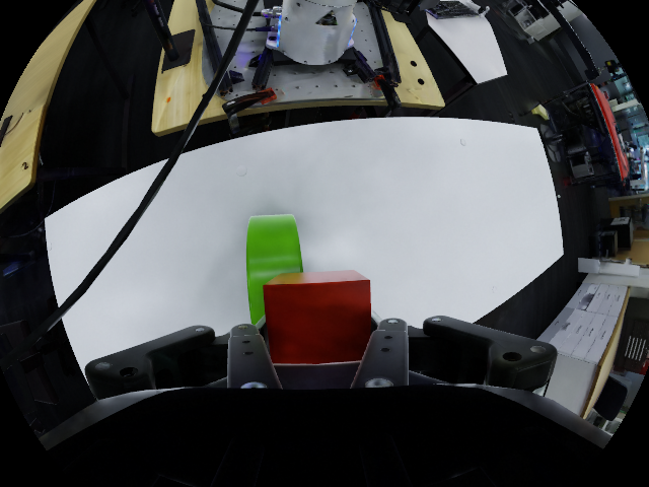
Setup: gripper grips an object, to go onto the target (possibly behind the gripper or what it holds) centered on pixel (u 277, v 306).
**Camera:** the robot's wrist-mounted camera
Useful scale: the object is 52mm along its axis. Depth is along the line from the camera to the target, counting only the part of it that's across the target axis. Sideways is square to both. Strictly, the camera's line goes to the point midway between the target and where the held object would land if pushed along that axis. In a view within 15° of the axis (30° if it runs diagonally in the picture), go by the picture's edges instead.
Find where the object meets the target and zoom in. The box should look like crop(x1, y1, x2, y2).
crop(200, 170, 410, 380)
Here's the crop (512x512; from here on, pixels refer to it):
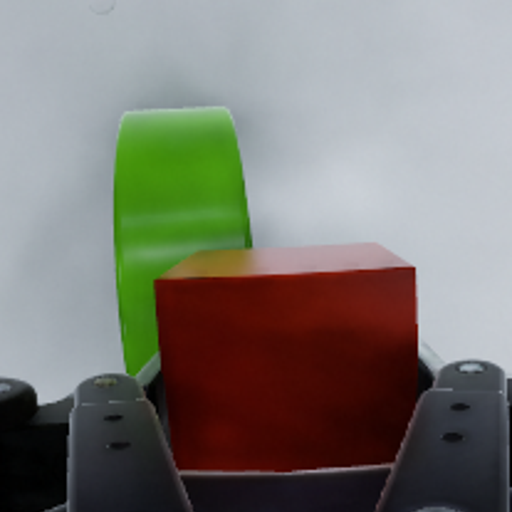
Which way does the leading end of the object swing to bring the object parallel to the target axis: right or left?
Left
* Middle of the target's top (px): (190, 332)
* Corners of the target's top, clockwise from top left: (116, 295), (257, 284), (263, 365), (126, 377)
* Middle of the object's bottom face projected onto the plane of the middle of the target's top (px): (286, 329)
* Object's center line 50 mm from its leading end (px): (289, 396)
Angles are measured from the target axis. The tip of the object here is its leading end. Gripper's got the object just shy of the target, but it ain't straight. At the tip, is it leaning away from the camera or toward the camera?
Away
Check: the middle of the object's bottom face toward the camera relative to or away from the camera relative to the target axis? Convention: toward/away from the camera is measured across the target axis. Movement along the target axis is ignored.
Away
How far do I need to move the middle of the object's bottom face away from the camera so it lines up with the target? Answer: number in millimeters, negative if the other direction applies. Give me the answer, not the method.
-10.0
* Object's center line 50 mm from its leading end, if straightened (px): (337, 395)
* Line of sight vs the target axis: 14°
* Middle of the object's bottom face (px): (290, 335)
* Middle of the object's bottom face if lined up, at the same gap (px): (191, 338)
